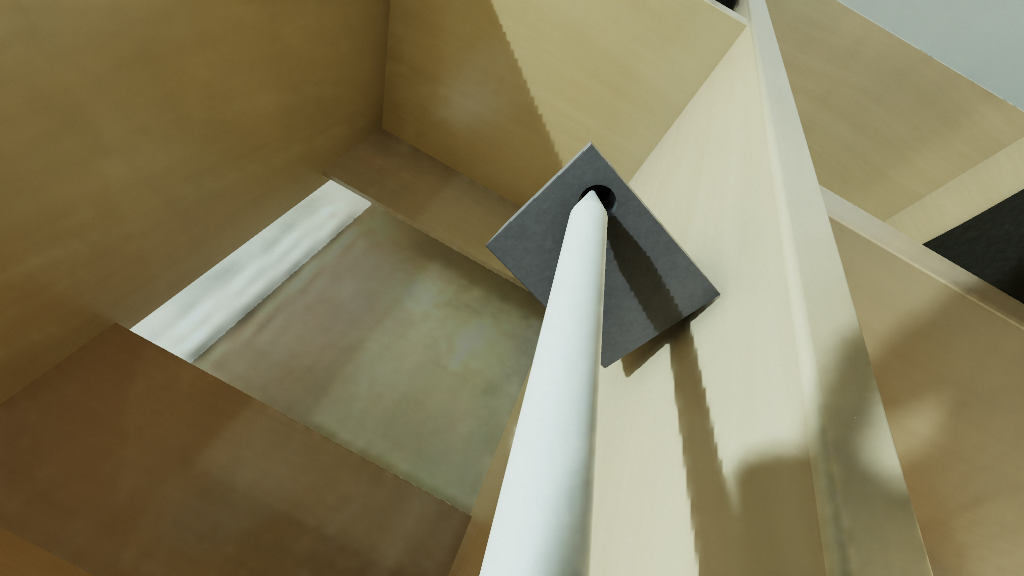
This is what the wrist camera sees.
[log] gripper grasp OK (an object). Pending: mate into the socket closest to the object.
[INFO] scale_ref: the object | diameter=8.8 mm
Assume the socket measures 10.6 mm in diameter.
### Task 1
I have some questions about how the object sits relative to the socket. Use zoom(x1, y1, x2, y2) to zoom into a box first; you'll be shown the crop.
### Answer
zoom(530, 130, 640, 240)
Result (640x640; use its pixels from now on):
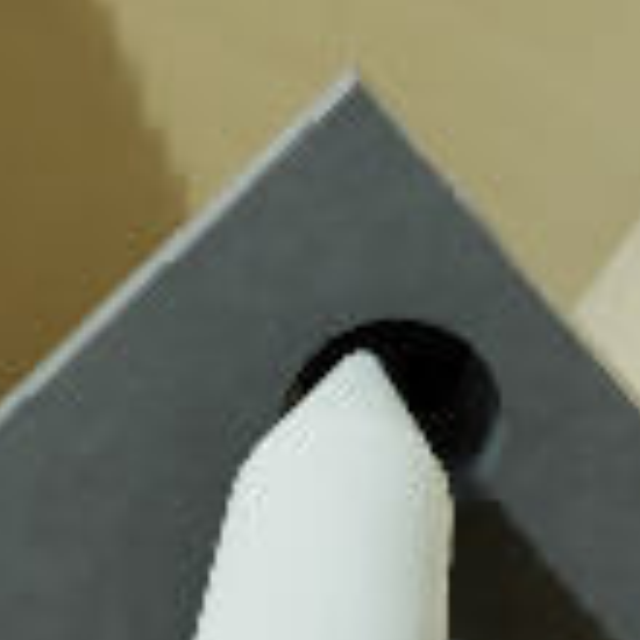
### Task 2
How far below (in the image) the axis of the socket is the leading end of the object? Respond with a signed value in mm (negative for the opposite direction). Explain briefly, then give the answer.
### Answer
Leading end at (361, 367), socket at (390, 431)
Gap along the axis ≈ 1.3 mm
Pushed straight in, it lands at (361, 362)
Its miss has a component of 67.9 px up in the image
Scale that way ≈ 21.22 px/mm
Offset = 67.9 / 21.22 = 3.2 mm
Final answer: -3.2
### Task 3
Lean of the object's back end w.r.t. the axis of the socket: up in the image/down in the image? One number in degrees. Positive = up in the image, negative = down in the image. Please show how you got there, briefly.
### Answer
Leading end at (361, 367)
20 mm back along its center line: (334, 545)
If it were straight, that would be at (365, 445)
The difference has a component of 102.7 px down in the image
At about 25.42 px/mm, that's 102.7 / 25.42 = 4.0 mm
Its back end leans asin(4.0 / 20) = 12° that way, so its leading end points up in the image
Final answer: -12
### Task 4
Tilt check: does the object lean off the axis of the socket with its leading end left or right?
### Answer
Right
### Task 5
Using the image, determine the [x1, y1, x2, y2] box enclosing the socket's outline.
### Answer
[278, 318, 504, 540]
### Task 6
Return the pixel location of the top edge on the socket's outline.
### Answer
(400, 317)
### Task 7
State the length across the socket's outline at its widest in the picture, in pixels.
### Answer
231 px
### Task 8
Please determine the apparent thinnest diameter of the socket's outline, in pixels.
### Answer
217 px
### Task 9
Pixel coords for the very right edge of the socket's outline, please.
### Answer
(504, 435)
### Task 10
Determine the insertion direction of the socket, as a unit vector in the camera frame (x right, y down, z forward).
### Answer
[0.19, -0.38, 0.90]
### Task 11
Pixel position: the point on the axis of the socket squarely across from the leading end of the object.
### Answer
(391, 436)
